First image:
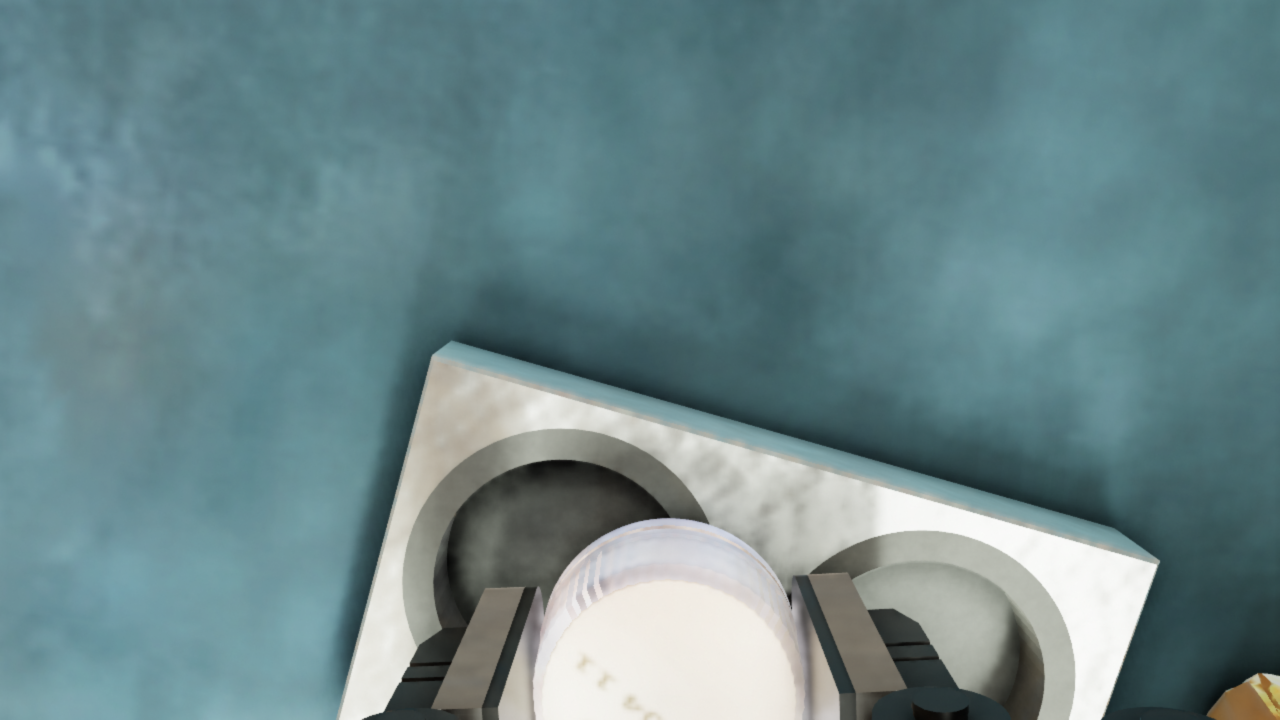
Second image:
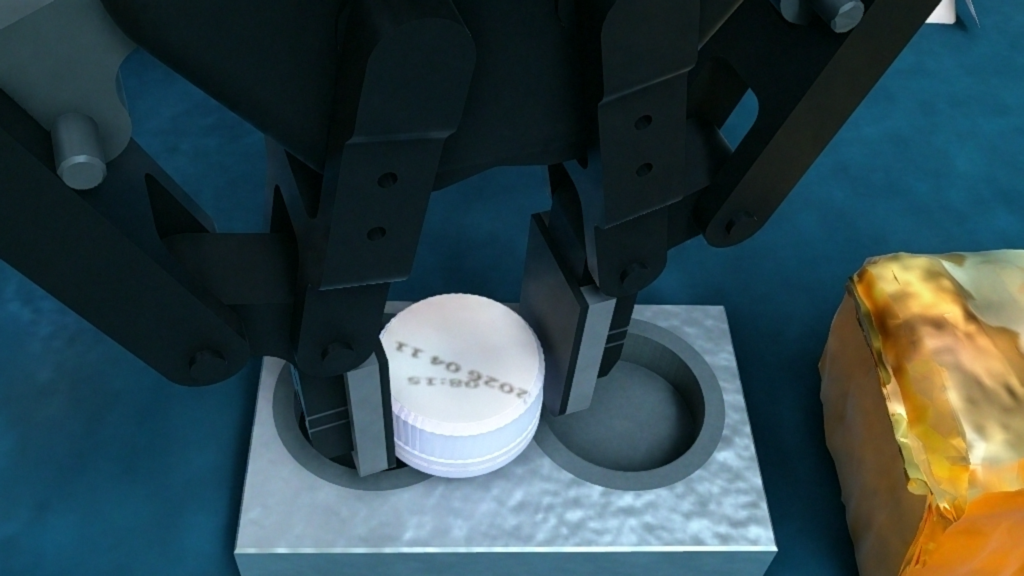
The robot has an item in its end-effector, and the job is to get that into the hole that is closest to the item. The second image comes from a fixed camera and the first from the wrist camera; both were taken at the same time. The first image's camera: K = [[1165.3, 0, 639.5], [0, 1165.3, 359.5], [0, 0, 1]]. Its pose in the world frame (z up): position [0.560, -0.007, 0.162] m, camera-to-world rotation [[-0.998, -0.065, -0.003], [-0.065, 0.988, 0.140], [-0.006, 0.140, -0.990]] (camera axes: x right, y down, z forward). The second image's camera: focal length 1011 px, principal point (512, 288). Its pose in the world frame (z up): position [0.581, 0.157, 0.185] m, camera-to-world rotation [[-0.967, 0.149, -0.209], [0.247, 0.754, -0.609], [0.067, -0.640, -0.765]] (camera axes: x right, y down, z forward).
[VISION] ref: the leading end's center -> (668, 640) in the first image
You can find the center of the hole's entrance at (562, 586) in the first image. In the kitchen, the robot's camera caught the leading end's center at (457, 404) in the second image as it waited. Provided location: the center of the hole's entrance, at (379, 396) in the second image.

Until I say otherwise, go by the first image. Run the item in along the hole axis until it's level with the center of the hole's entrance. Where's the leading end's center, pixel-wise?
(668, 636)
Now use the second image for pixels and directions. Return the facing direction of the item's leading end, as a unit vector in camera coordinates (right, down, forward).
[-0.06, 0.64, 0.77]
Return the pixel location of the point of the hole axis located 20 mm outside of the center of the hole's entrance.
(376, 335)
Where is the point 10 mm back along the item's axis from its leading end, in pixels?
(458, 375)
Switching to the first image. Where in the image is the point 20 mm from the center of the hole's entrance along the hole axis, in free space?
(549, 644)
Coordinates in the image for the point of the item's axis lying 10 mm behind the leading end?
(669, 671)
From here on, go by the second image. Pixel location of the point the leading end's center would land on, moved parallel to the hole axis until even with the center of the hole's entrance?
(456, 408)
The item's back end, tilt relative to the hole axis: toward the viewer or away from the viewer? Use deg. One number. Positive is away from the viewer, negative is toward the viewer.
0
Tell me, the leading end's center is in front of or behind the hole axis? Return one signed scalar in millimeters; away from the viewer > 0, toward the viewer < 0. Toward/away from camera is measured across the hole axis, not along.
-3
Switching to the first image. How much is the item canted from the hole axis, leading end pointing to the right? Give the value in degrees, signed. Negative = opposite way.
0
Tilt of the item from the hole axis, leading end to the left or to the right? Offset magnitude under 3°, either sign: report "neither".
neither
